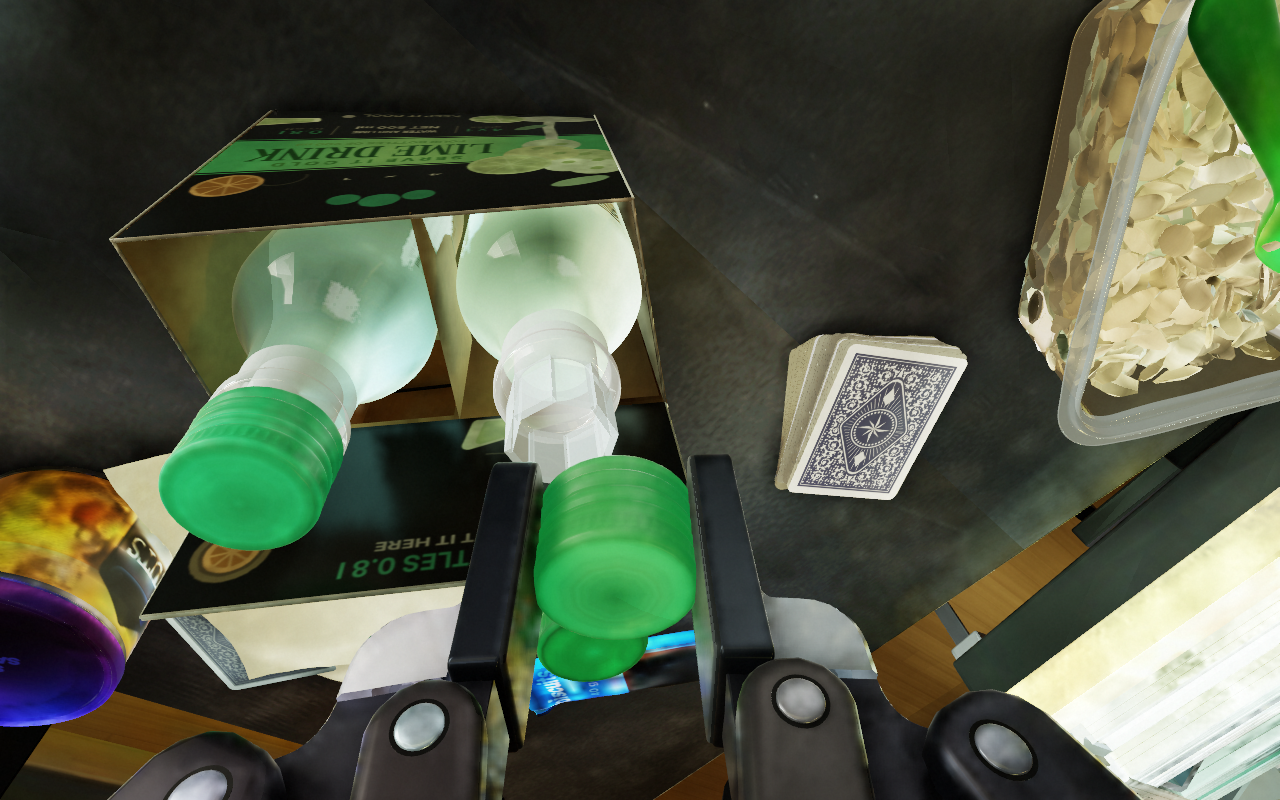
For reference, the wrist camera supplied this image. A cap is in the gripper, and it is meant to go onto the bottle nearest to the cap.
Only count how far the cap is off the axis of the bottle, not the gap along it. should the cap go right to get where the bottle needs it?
no
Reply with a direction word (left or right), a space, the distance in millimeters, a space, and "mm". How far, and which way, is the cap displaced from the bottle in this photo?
right 8 mm
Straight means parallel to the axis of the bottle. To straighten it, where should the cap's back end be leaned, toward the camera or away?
It should be leaned toward the camera.
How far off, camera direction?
6 mm too far from the camera.
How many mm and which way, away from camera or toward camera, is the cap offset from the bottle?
6 mm away from the camera.
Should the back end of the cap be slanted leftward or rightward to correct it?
It should be slanted rightward.
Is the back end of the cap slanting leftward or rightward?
It slants leftward.
